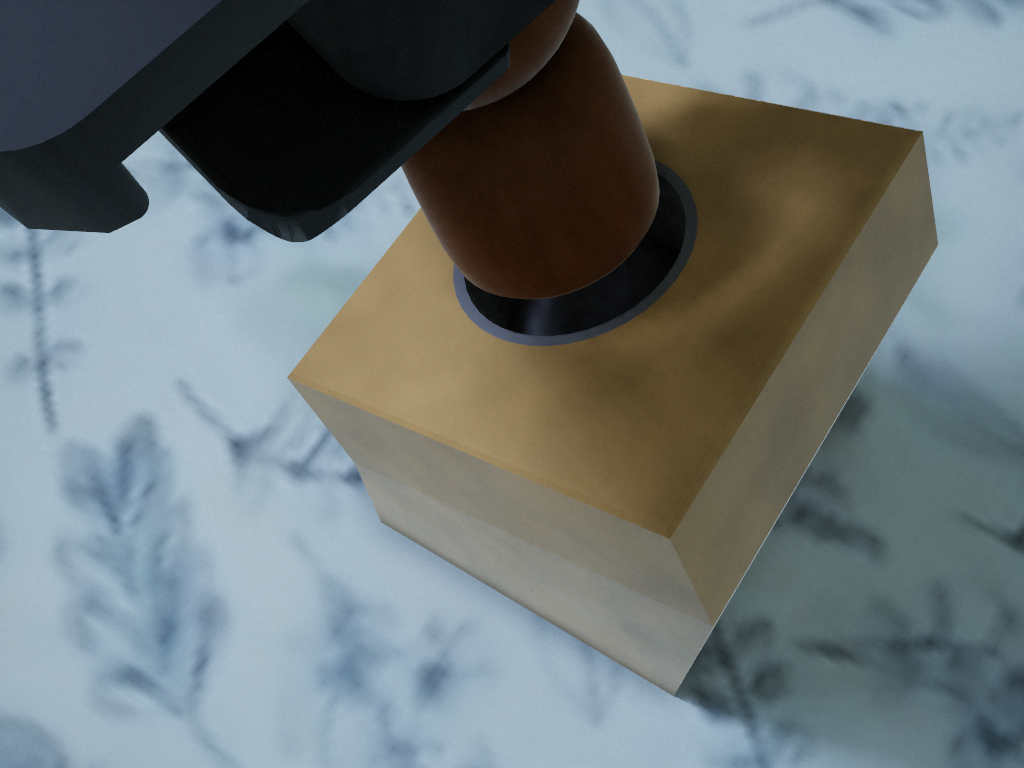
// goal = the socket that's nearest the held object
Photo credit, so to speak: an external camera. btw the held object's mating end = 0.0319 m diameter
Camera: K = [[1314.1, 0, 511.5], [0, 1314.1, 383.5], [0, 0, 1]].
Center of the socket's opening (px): (572, 243)
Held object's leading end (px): (557, 222)
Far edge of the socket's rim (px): (540, 174)
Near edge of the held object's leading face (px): (589, 292)
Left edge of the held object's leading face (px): (461, 267)
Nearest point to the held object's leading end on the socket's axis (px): (564, 227)
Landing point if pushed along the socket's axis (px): (564, 238)
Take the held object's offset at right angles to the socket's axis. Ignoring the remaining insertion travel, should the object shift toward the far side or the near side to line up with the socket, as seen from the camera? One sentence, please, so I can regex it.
It should shift toward the near side.
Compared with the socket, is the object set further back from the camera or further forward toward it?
Further back
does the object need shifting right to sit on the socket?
yes
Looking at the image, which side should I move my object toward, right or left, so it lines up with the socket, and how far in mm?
Right, 1 mm
